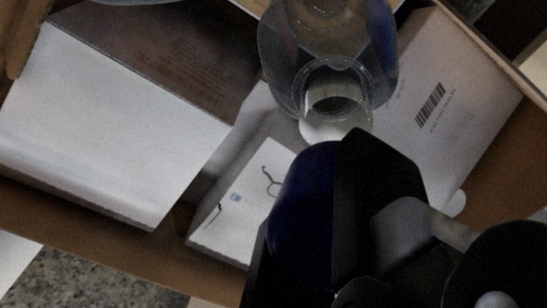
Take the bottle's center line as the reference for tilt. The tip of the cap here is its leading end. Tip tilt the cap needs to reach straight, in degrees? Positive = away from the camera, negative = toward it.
-8°
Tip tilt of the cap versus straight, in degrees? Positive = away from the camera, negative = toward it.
+8°
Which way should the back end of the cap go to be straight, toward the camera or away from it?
Away from the camera, by 8°.
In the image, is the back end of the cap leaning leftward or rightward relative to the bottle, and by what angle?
Leftward, 11°
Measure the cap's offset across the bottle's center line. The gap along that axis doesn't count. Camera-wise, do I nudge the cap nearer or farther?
nearer
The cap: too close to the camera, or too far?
Too far
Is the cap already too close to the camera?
No
